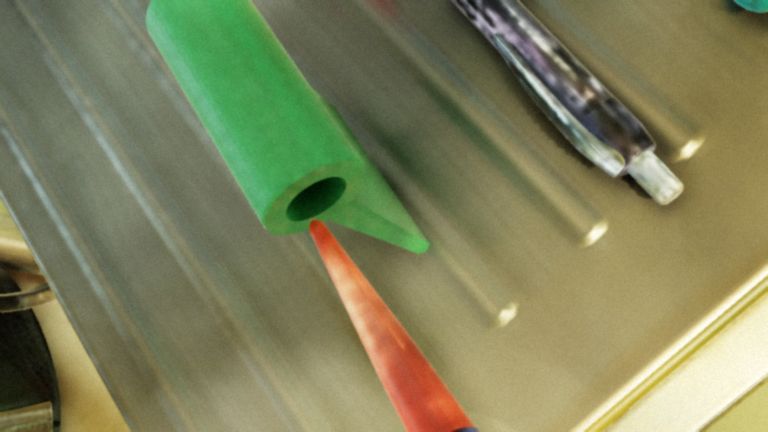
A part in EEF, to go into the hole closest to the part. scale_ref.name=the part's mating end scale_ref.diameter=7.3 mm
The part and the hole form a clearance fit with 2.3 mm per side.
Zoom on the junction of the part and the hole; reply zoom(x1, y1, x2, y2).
zoom(210, 160, 420, 370)
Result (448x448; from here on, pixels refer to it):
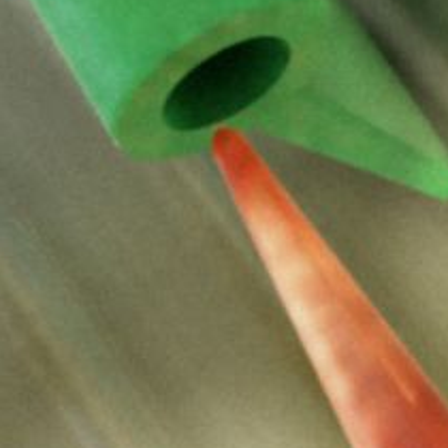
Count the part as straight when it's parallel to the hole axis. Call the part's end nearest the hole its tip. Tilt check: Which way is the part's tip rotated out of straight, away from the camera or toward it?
The tip is rotated 22° away from the camera.
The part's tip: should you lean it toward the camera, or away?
toward
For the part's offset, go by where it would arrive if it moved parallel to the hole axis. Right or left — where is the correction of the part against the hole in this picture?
Right
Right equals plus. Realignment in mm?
3 mm
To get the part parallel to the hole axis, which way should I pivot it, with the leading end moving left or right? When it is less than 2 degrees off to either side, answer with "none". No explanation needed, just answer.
none
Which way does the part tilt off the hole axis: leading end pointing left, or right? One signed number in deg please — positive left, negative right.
0
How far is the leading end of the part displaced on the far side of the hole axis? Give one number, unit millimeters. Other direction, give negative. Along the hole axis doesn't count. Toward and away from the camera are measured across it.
2
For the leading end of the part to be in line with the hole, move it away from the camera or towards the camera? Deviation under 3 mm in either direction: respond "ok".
ok
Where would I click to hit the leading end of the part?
(213, 122)
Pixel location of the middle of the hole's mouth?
(227, 84)
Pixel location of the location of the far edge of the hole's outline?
(242, 110)
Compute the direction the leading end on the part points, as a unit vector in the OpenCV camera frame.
[-0.44, -0.59, 0.68]
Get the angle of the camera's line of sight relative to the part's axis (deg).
44
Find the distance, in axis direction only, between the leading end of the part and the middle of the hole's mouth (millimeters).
1
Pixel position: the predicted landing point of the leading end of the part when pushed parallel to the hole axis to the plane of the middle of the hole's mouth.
(205, 108)
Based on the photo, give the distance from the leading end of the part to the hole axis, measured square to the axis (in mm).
3
